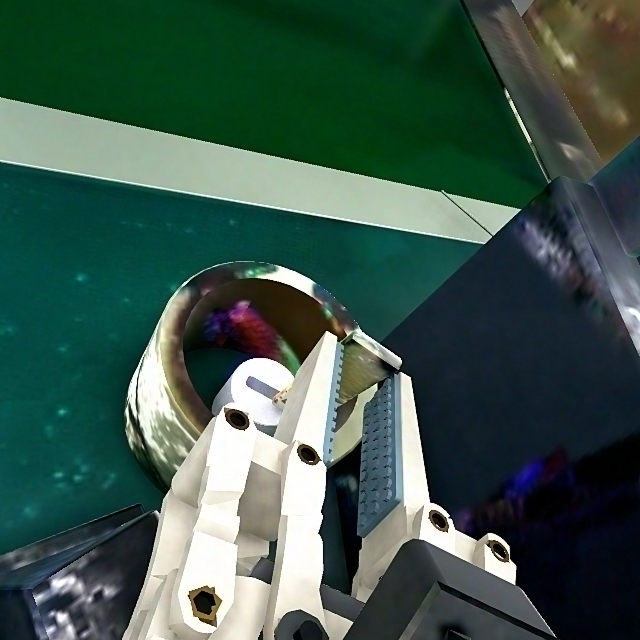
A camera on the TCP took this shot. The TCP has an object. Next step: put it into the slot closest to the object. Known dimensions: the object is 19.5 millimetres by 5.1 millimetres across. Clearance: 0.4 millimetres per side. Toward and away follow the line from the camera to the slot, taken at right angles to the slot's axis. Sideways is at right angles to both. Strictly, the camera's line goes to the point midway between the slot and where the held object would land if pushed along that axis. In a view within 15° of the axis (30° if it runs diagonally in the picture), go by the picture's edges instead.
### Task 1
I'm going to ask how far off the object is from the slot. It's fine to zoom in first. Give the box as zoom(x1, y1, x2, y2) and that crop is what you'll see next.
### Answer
zoom(200, 310, 380, 490)
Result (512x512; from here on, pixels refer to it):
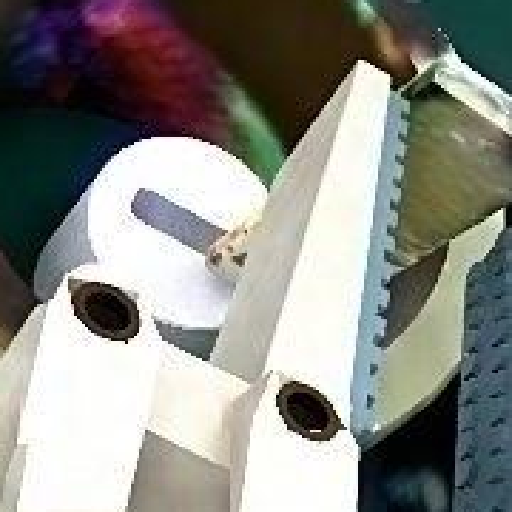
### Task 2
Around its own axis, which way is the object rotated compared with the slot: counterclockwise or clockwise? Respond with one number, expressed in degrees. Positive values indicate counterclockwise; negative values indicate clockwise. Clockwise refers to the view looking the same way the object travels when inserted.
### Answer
-5
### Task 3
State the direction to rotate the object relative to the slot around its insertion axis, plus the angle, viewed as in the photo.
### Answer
counterclockwise, 5°
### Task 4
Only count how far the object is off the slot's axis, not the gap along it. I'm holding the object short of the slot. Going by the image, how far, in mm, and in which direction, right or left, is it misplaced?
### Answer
13.8 mm, right
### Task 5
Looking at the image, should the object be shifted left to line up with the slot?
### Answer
Yes
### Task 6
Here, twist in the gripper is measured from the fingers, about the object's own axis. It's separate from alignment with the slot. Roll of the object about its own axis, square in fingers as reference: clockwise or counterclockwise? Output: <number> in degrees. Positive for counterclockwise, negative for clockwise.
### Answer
-7
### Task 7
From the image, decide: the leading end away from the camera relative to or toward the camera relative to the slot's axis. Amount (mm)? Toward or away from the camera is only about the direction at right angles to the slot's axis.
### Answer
1.2 mm toward
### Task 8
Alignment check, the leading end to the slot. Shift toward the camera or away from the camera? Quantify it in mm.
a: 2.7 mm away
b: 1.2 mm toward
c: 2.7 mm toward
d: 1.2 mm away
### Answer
d
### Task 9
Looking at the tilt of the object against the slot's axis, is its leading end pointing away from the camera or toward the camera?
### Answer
away
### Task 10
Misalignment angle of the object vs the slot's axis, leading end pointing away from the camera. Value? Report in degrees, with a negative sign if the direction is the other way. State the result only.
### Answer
9
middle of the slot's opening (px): [189, 229]
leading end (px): [257, 288]
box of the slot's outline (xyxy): [130, 188, 248, 270]
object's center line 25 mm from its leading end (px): [319, 244]
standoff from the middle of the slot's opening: 2.9 mm
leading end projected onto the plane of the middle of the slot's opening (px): [250, 296]
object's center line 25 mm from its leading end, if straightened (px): [328, 219]
